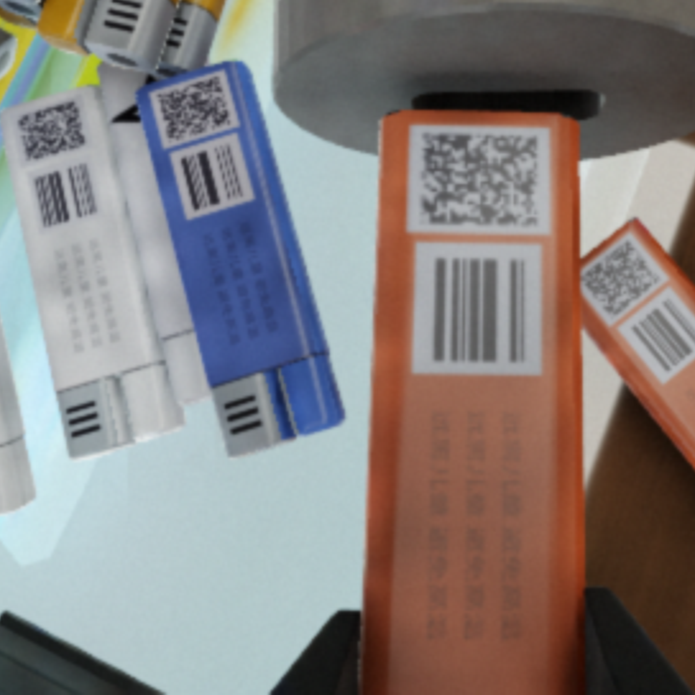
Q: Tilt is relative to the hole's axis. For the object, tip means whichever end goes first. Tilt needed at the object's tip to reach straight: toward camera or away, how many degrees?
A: Toward, 2°

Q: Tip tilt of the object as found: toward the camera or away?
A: As found, the tip is tilted 2° away from the camera.

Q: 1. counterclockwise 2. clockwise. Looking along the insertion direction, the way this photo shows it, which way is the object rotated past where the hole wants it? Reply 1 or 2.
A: 2

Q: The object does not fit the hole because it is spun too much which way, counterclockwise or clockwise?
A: clockwise

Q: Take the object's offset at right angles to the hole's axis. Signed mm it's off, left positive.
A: 3.8 mm

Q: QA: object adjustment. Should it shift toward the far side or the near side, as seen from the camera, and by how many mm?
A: Far side, 8.6 mm

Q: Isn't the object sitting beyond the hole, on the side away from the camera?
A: No
